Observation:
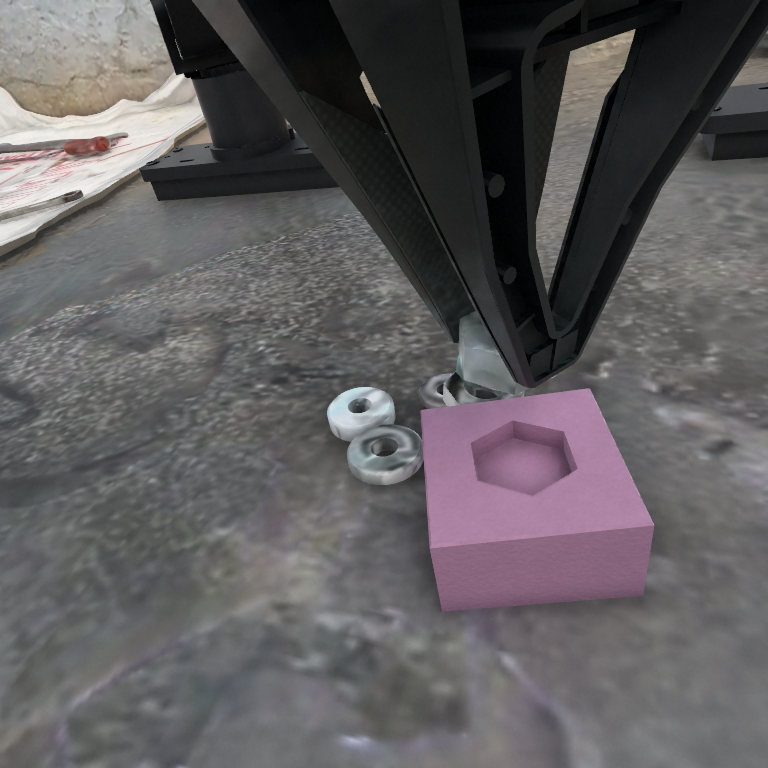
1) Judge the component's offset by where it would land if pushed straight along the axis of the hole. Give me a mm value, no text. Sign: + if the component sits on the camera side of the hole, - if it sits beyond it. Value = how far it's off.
-3
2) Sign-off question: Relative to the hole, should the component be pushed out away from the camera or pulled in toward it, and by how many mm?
In toward the camera, 3 mm
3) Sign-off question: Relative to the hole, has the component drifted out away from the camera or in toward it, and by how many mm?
Out away from the camera, 3 mm
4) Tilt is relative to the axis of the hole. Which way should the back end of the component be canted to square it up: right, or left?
It should be canted left.
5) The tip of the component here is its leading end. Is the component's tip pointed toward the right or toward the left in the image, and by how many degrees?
Toward the left, 7°
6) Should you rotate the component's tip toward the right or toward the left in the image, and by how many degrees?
Toward the right, 7°
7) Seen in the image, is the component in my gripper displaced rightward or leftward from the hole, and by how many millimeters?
Leftward, 2 mm
